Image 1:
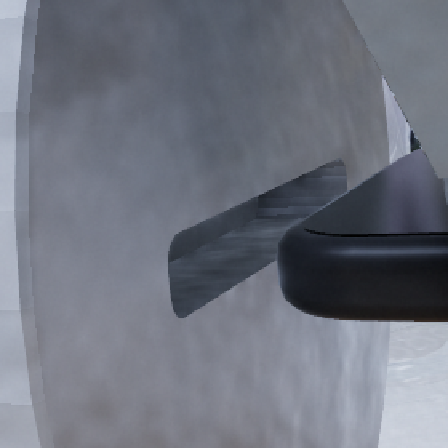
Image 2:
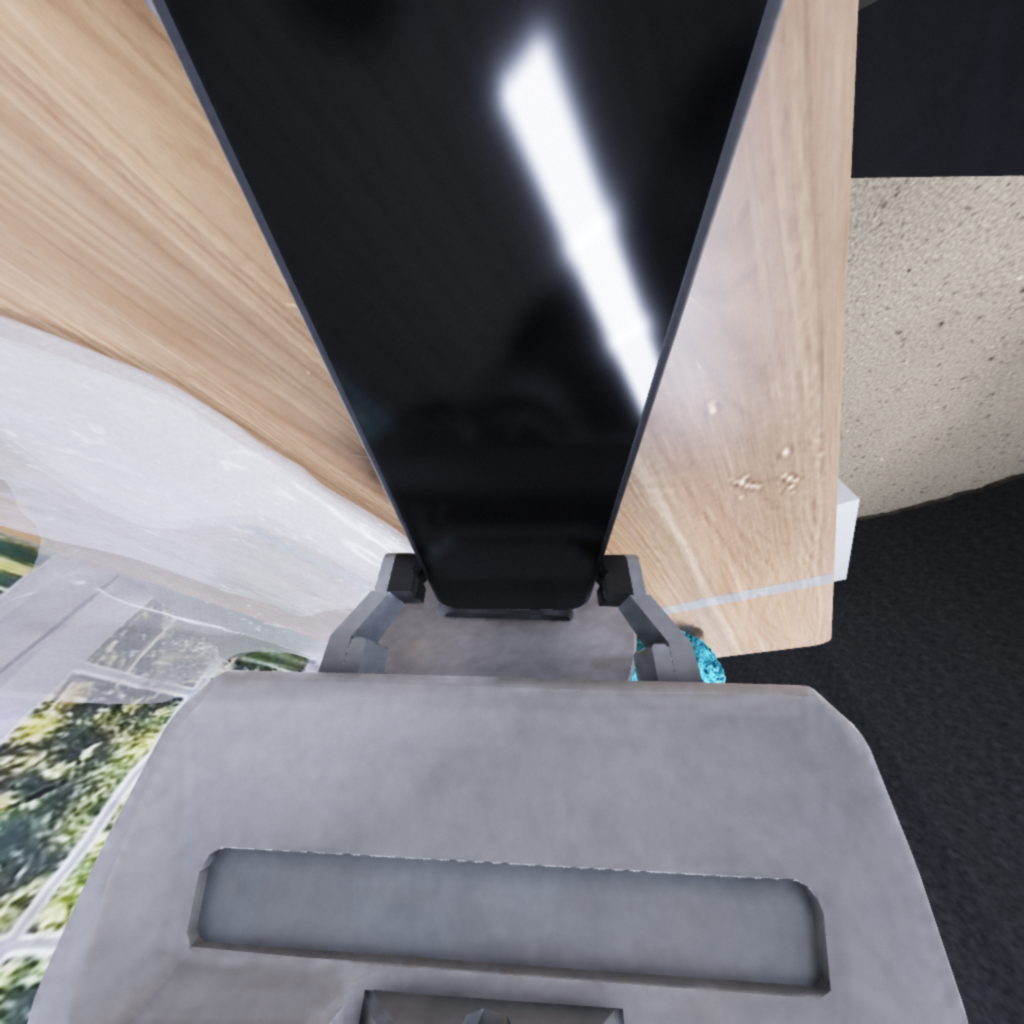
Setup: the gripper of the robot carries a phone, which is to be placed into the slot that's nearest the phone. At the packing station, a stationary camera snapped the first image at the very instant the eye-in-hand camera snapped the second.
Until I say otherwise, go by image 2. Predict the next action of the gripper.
Move the phone 5.3 mm to the left and 2.8 mm away from the viewer. Then push it straight in.
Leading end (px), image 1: (347, 216)
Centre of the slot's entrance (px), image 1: (275, 224)
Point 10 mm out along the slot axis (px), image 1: (342, 222)
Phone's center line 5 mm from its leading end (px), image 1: (382, 215)
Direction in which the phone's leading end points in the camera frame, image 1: [-0.91, 0.00, 0.43]
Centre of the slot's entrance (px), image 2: (504, 610)
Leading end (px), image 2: (512, 603)
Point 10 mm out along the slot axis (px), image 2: (502, 601)
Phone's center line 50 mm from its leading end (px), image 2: (508, 546)
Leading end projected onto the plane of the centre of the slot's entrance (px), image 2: (514, 613)
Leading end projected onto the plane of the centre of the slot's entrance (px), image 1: (261, 219)
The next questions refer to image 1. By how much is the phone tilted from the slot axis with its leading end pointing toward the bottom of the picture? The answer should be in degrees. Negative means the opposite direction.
0
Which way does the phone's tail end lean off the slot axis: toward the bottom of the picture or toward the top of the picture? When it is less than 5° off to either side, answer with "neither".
neither
